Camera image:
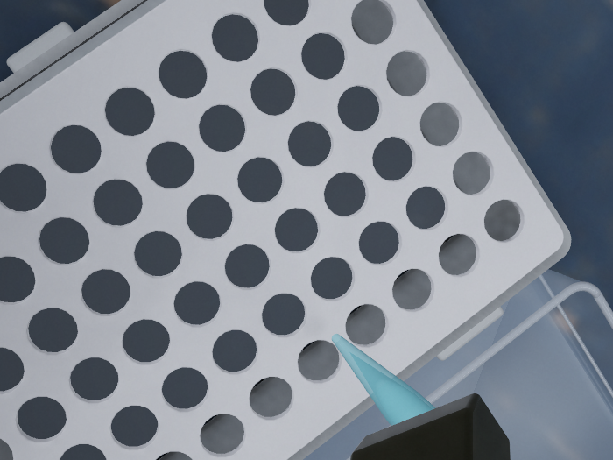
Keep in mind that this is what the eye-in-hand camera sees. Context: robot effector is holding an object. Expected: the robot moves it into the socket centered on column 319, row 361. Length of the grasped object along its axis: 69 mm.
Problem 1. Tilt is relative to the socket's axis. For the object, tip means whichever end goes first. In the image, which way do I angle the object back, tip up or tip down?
Tip down
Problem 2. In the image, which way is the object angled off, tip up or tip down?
Tip up
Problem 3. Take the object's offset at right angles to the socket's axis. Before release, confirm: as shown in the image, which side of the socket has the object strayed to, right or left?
Right
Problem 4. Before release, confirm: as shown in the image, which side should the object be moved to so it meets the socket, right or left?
Left
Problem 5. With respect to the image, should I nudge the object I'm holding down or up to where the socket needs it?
down
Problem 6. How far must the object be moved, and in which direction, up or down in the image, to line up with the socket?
5 mm down
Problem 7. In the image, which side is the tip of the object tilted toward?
Left
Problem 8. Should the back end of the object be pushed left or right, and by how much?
Left, 7°
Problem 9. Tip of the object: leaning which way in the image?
Left
